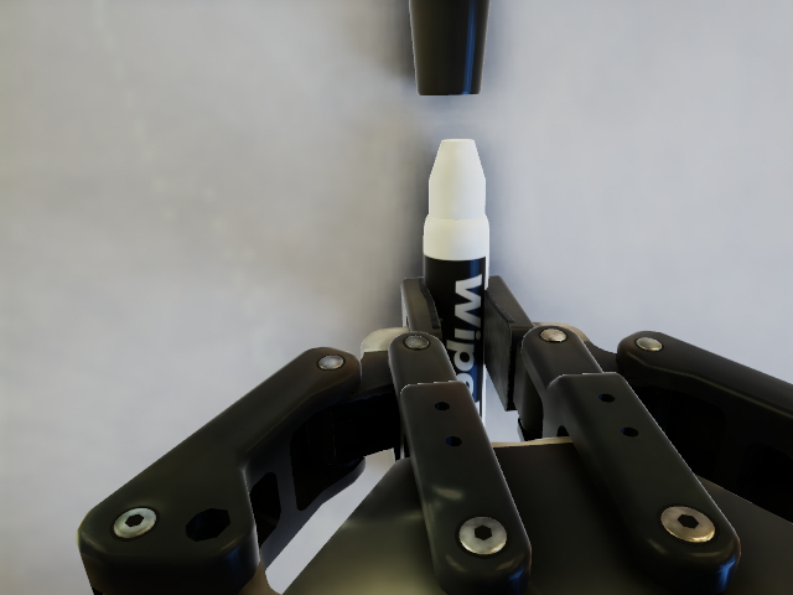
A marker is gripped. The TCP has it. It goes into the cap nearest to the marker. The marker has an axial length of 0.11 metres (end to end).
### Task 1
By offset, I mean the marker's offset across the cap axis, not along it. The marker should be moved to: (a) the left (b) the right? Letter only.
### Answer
a

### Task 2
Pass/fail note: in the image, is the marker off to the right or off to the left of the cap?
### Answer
Off to the right

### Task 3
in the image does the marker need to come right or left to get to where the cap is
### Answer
left
